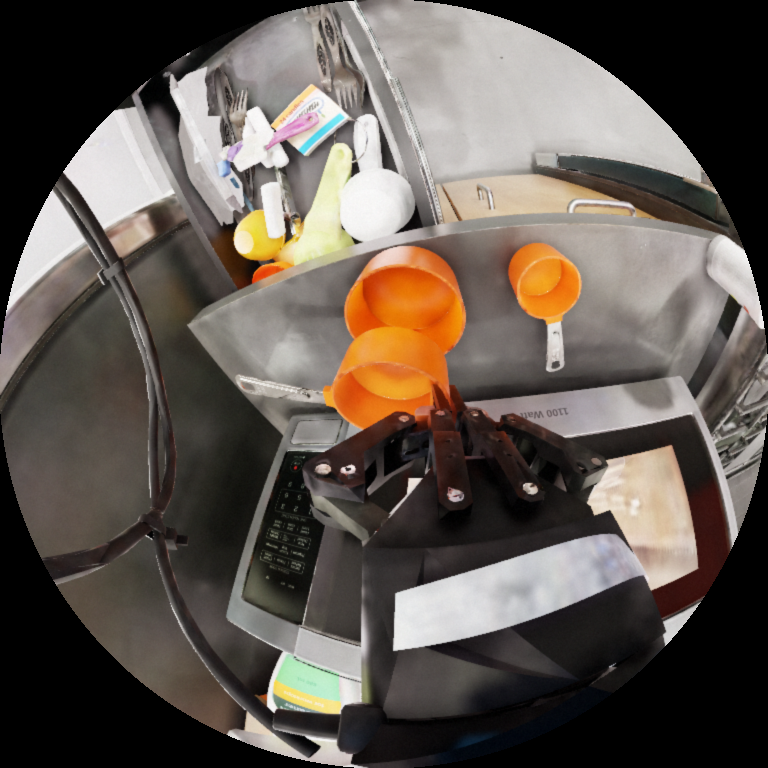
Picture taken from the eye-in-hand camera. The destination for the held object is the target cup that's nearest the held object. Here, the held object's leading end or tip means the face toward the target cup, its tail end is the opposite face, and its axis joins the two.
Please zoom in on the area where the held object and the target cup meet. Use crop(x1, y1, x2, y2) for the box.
crop(230, 170, 500, 440)
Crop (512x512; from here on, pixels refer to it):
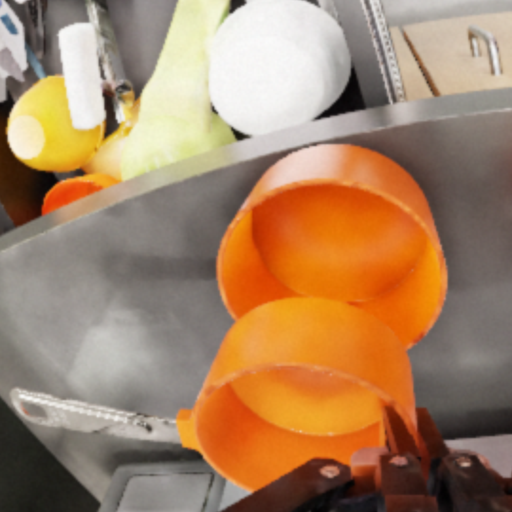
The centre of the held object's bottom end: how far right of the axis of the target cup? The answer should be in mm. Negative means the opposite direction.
-0.8
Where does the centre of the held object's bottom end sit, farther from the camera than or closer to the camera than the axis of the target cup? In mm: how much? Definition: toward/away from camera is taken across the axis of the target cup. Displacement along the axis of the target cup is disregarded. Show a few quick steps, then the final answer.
Leading end at (314, 373), target cup at (330, 286)
Gap along the axis ≈ 28.2 mm
Pushed straight in, it lands at (322, 324)
Its miss has a component of 38.8 px farther from the camera
Scale that way ≈ 2.02 px/mm
Offset = 38.8 / 2.02 = 19.2 mm
=> Farther, 19.2 mm
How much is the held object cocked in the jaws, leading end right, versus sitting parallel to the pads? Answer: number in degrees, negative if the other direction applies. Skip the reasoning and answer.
5
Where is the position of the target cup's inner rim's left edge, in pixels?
(221, 271)
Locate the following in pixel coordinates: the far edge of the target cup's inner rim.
(317, 365)
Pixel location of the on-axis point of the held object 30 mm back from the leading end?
(304, 437)
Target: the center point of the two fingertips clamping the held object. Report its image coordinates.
(401, 431)
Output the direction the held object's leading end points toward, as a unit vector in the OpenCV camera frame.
[0.14, -0.74, 0.66]
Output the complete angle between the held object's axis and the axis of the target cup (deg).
0 deg
